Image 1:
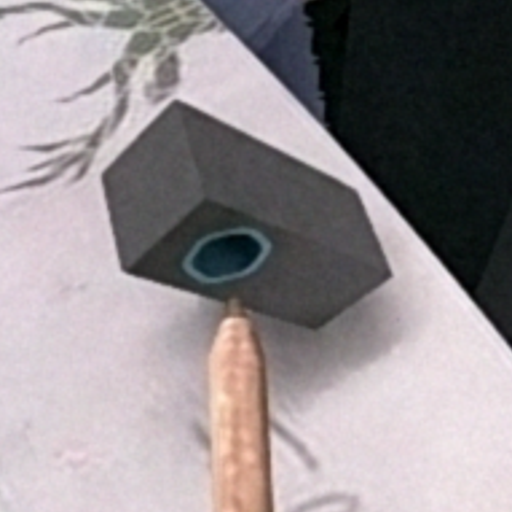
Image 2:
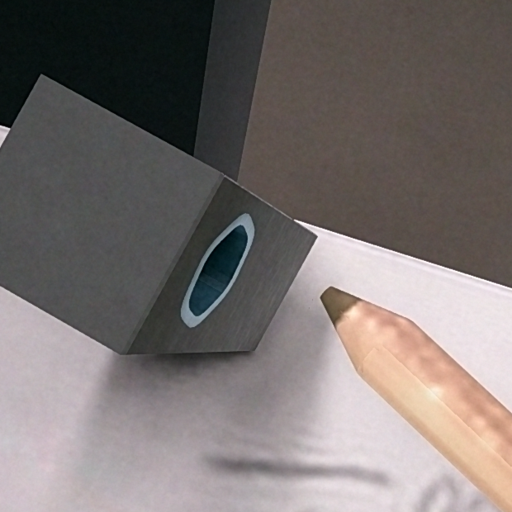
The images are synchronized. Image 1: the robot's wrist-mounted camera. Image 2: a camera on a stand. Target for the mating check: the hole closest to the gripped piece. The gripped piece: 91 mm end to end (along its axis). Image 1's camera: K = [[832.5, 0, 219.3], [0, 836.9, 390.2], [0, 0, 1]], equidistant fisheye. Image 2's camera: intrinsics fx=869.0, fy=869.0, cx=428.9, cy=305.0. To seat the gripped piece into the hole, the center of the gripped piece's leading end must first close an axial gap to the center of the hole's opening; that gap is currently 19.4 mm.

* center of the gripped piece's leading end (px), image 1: [234, 301]
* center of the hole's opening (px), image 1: [227, 256]
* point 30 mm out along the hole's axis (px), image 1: [260, 364]
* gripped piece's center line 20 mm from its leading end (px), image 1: [238, 389]
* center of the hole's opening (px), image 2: [219, 271]
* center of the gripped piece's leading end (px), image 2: [325, 292]
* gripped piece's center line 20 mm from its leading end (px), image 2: [420, 381]
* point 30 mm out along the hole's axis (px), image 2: [375, 358]
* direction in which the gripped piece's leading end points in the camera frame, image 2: [-0.73, -0.67, 0.14]
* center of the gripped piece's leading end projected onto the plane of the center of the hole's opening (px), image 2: [218, 232]
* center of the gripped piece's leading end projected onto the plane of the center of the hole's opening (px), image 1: [213, 230]
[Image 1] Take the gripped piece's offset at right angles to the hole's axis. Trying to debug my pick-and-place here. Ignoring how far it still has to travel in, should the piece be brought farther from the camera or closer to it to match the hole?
Farther
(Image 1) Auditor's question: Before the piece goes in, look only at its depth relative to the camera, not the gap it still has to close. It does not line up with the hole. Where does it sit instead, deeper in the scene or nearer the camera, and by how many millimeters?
Nearer the camera, 11 mm
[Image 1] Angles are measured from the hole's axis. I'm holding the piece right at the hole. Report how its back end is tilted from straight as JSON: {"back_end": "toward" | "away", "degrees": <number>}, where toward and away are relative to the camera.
{"back_end": "away", "degrees": 5.6}
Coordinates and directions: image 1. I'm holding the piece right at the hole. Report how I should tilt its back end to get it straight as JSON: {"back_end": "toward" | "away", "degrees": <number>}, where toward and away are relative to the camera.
{"back_end": "toward", "degrees": 5.6}
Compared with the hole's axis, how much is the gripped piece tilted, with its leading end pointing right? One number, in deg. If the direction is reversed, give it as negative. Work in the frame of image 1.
13.1
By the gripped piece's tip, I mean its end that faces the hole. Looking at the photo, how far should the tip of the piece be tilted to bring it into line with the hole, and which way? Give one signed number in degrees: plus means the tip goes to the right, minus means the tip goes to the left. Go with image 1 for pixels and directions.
-13.1°
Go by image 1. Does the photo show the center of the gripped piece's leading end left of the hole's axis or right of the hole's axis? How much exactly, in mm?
1 mm left
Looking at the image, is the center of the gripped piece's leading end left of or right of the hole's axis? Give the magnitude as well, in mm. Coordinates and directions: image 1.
1 mm left
